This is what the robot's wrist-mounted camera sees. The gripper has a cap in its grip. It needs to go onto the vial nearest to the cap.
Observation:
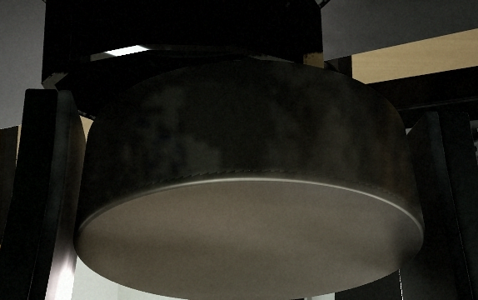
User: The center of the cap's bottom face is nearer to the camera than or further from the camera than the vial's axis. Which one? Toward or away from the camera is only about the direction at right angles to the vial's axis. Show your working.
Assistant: Leading end at [245, 157], vial at [185, 98]
Gap along the axis ≈ 10.4 mm
Pushed straight on, it lands at [244, 100]
Its miss has a component of 2.4 px further from the camera
Scale that way ≈ 1.72 px/mm
Offset = 2.4 / 1.72 = 1.4 mm
Answer: further

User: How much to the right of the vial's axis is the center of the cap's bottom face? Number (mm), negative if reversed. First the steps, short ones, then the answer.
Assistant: Leading end at [245, 157], vial at [185, 98]
Gap along the axis ≈ 10.4 mm
Pushed straight on, it lands at [244, 100]
Its miss has a component of 59.0 px to the right
Scale that way ≈ 5.65 px/mm
Offset = 59.0 / 5.65 = 10.4 mm
Answer: 10.4

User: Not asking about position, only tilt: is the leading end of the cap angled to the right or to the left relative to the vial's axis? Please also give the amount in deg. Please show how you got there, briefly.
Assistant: Leading end at [245, 157]
10 mm back along its center line: [247, 210]
If it were straight, that would be at [247, 214]
The difference has a component of 0.6 px to the left
At about 5.93 px/mm, that's 0.6 / 5.93 = 0.1 mm
Its back end leans asin(0.1 / 10) = 1° that way, so its leading end points to the right
Answer: 1° right

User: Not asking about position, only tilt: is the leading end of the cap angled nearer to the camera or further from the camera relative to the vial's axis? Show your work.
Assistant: If it were straight, the cap would be seen about 78° from end-on
It's seen about 61° from end-on
Its back end leans 78 - 61 = 17° nearer to the camera, so its leading end points further from the camera
Answer: further
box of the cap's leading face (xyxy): [88, 59, 405, 219]
